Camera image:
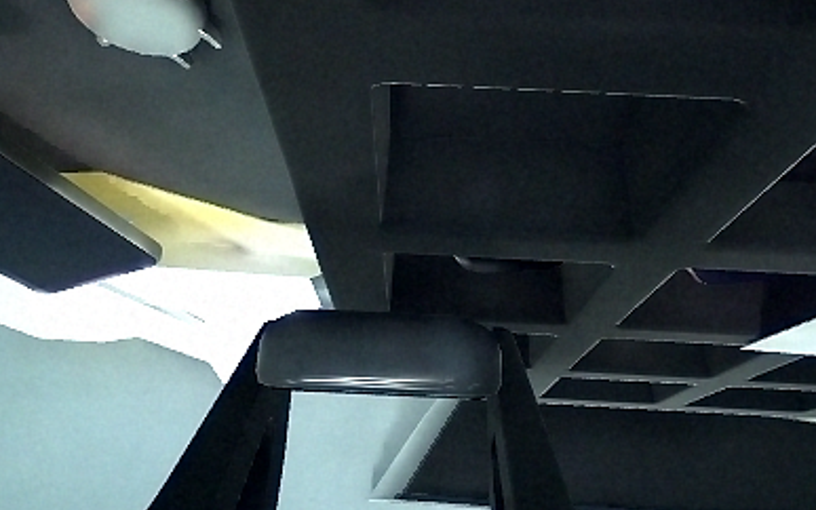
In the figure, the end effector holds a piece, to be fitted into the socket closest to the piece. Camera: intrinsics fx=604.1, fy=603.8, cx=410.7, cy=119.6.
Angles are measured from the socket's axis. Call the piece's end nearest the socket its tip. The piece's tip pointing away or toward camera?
toward
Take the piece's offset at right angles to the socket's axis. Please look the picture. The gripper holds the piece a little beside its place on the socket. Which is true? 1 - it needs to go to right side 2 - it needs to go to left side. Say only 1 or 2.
1
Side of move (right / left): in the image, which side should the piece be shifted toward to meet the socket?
Right
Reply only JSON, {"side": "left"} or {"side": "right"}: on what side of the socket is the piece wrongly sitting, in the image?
{"side": "left"}
